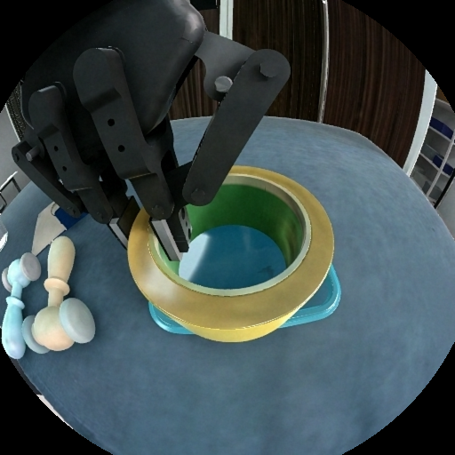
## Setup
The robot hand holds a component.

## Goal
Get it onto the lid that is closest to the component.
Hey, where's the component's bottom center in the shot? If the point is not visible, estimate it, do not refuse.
[231, 264]

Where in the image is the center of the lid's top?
[243, 253]

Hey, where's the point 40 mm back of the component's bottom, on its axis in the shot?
[228, 225]

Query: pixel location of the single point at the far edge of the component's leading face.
[232, 212]

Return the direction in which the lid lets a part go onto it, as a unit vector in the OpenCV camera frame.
[0.06, 0.67, 0.74]

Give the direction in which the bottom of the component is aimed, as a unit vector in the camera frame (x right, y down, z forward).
[0.06, 0.68, 0.73]

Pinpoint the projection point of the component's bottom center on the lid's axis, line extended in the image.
[243, 249]

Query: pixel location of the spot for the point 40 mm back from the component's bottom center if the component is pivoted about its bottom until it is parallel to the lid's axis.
[228, 226]

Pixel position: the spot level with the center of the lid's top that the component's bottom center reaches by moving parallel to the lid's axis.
[232, 268]

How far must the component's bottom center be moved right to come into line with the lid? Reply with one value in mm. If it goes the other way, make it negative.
8.9

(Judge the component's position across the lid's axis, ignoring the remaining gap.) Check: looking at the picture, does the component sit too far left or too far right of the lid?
Too far left

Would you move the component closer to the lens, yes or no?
No

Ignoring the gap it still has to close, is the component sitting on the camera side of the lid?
Yes
